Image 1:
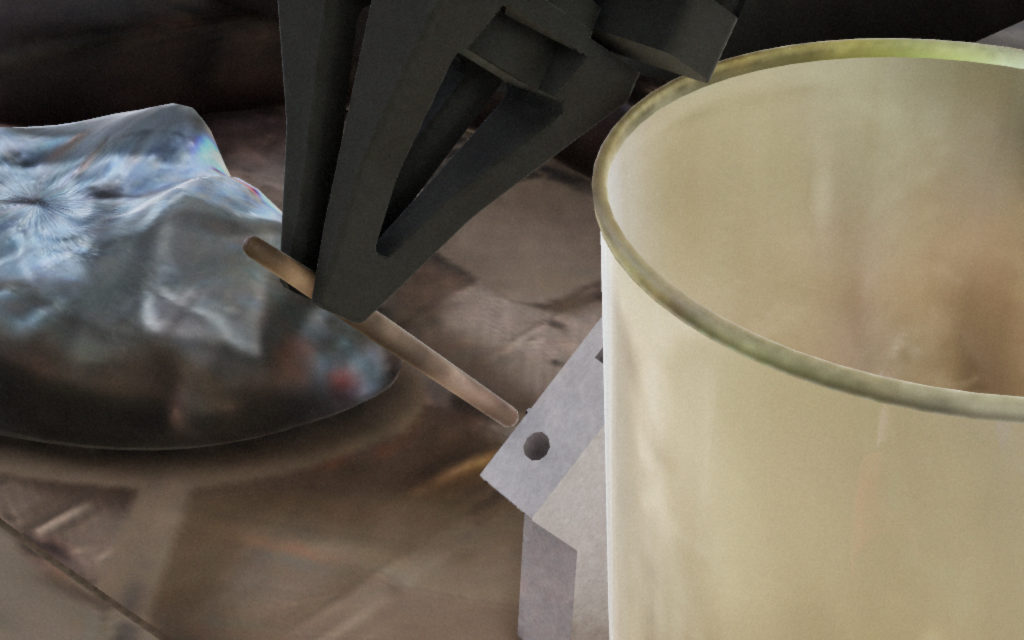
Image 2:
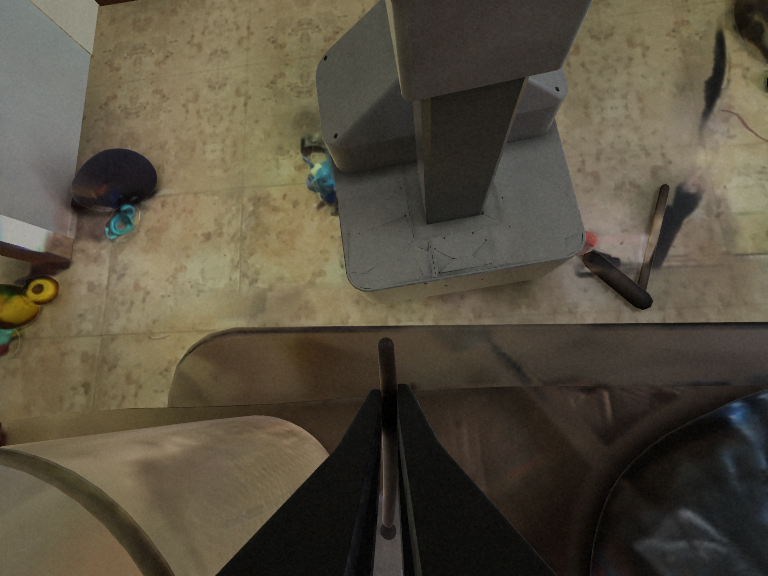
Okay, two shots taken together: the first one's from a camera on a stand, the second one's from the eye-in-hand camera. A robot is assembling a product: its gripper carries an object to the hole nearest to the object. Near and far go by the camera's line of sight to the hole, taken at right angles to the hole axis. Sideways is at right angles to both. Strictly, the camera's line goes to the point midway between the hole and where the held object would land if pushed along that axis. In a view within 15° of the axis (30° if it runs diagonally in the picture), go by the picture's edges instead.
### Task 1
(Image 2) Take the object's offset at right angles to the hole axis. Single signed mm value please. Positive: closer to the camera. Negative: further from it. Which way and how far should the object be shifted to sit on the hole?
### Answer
-2
